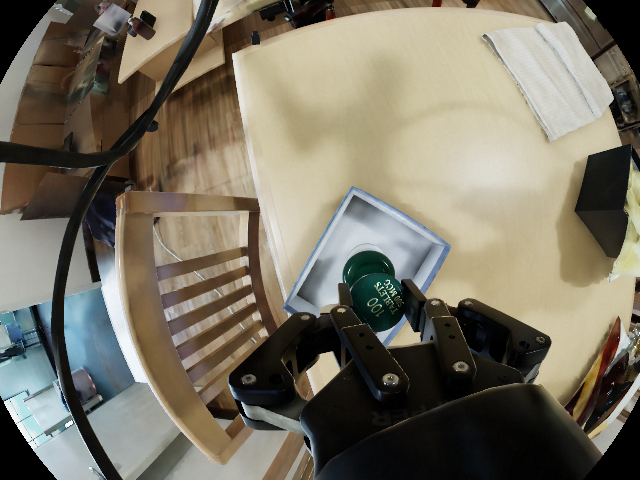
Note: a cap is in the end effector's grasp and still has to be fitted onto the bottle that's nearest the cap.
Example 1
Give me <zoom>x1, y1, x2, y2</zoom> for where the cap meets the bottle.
<zoom>320, 240, 430, 350</zoom>
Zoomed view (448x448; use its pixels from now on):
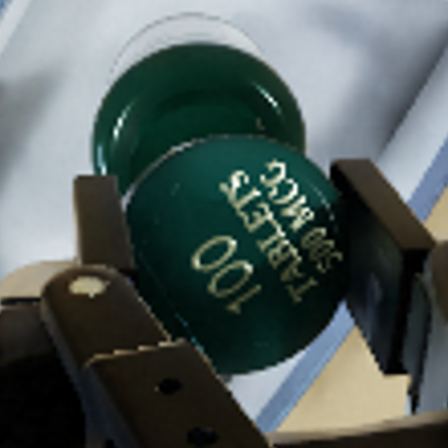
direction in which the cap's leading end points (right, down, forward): [0.05, 0.16, 0.99]
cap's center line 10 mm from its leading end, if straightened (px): [223, 266]
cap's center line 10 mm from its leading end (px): [230, 253]
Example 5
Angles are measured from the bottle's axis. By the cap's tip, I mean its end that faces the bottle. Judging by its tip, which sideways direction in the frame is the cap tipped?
Left
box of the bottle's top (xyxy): [128, 104, 278, 250]
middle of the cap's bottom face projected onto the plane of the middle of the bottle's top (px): [213, 204]
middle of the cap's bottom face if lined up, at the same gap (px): [209, 218]
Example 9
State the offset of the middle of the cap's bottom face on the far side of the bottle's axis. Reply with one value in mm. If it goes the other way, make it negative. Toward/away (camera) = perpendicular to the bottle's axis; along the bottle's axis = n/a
5.9
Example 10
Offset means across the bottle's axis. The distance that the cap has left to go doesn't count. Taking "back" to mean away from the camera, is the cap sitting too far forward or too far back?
too far back
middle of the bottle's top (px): [203, 178]
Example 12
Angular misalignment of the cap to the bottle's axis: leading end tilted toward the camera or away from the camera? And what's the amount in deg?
12° away
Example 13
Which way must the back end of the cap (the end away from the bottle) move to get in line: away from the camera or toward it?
Away from the camera
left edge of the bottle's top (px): [128, 191]
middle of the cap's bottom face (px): [220, 248]
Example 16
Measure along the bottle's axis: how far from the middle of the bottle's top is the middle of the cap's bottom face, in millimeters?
Hard to tell from nearly end-on: about 13 to 35 mm. A look from the side would settle it.
